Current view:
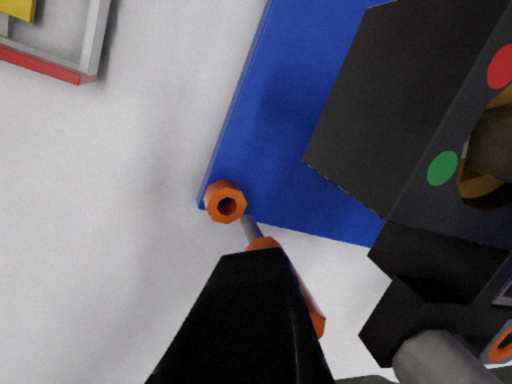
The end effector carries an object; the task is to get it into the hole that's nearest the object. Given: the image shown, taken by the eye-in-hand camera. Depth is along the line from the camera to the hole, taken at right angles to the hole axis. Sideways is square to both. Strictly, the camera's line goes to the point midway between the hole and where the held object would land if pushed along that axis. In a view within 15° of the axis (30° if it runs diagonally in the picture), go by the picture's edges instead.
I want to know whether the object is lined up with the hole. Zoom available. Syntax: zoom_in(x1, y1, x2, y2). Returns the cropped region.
zoom_in(180, 190, 280, 290)
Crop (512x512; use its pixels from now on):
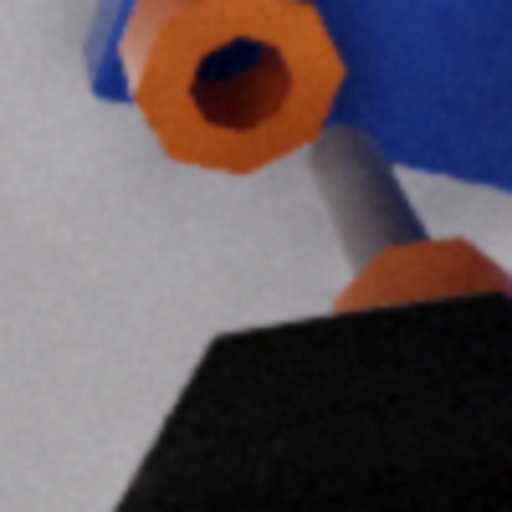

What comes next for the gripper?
Move the object 5.6 mm left and 2.2 mm closer to the camera. Then slide it straight in.

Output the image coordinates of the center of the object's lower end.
(332, 139)

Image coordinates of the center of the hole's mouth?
(241, 84)

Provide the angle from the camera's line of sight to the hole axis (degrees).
29

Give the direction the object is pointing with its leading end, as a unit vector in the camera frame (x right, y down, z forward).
[-0.27, -0.39, 0.88]

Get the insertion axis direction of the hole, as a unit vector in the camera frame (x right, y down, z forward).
[-0.29, -0.40, 0.87]

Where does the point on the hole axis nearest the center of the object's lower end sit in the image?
(269, 148)

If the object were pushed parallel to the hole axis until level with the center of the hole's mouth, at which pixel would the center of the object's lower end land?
(300, 77)
